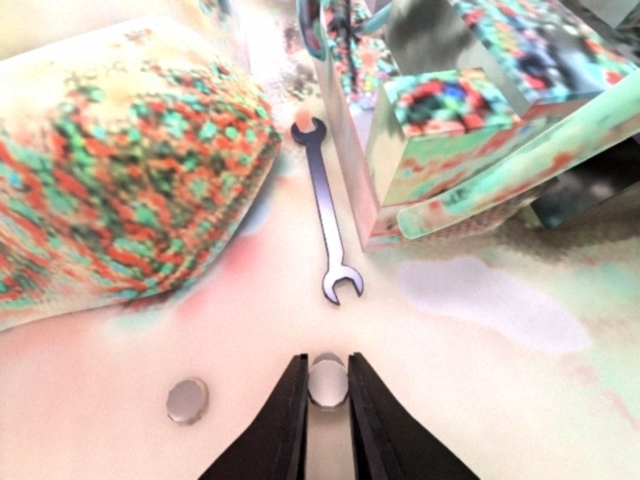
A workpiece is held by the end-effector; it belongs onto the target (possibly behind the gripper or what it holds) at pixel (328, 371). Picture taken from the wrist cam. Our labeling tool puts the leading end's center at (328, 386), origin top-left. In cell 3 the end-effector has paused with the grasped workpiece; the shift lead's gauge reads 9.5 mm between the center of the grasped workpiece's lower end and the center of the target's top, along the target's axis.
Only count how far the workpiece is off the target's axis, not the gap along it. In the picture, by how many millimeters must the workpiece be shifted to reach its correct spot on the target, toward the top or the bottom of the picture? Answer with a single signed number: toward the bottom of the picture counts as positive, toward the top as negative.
-4.1 mm
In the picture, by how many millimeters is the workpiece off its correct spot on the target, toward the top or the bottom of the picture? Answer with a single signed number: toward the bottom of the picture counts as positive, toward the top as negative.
+4.1 mm
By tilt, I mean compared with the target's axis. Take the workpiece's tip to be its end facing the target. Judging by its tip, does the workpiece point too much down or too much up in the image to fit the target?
down
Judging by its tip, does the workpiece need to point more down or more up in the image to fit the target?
up
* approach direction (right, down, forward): [0.01, 0.42, 0.91]
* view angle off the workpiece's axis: 16°
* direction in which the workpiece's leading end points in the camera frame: [0.01, 0.73, 0.68]
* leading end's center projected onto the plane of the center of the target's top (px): (327, 383)
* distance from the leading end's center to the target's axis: 4.2 mm
